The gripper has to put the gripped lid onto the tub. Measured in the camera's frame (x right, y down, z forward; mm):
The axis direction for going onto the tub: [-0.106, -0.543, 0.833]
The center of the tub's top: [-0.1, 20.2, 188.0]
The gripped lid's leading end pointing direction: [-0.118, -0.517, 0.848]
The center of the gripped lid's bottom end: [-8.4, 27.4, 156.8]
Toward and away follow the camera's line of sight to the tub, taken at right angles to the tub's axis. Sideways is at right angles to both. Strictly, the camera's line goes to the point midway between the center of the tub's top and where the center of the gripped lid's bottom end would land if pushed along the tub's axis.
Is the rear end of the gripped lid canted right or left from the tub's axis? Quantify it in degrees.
1° right
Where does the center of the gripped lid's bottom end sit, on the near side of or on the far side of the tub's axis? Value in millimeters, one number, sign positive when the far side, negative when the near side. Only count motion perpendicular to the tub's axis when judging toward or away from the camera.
-12.0
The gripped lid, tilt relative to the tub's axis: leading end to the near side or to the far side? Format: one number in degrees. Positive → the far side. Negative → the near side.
2
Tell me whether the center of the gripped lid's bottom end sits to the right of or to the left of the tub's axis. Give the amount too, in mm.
10.5 mm left
